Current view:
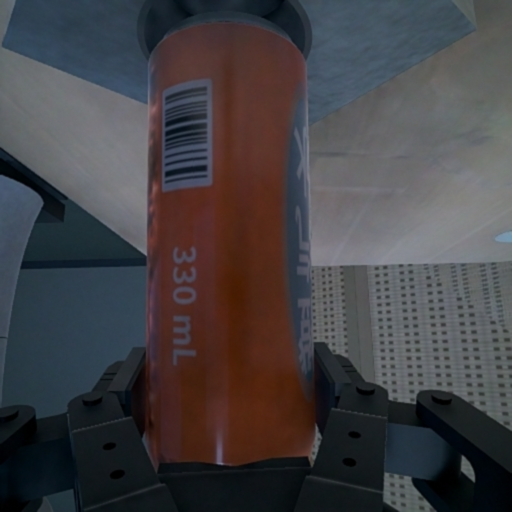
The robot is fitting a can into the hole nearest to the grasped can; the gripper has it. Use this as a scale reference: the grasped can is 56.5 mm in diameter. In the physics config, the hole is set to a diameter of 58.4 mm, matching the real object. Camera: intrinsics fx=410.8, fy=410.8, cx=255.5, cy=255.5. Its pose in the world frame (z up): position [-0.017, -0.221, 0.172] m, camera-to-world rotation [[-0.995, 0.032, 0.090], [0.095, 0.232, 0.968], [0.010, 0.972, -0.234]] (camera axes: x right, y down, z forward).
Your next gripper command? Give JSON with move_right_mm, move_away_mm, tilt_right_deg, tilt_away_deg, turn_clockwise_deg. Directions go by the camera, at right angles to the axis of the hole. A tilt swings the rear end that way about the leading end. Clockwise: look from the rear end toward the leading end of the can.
{"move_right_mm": -1.0, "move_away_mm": 0.5, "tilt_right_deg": -1, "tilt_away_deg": -9, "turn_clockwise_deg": 0}
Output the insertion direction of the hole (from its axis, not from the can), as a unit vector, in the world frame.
[0.00, 0.00, -1.00]
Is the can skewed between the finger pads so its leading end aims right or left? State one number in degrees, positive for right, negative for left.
0.2
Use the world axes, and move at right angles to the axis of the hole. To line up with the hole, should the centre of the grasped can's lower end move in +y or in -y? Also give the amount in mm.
+y, 0.3 mm
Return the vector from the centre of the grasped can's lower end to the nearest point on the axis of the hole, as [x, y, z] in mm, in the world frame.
[1.0, 0.3, 0.0]
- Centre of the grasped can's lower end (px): (228, 54)
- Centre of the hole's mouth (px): (225, 46)
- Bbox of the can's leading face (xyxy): [159, 8, 295, 87]
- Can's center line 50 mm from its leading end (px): (229, 188)
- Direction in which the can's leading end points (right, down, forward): [-0.01, -1.00, 0.08]
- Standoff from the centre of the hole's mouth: 4.0 mm
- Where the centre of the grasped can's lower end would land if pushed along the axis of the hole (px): (228, 45)
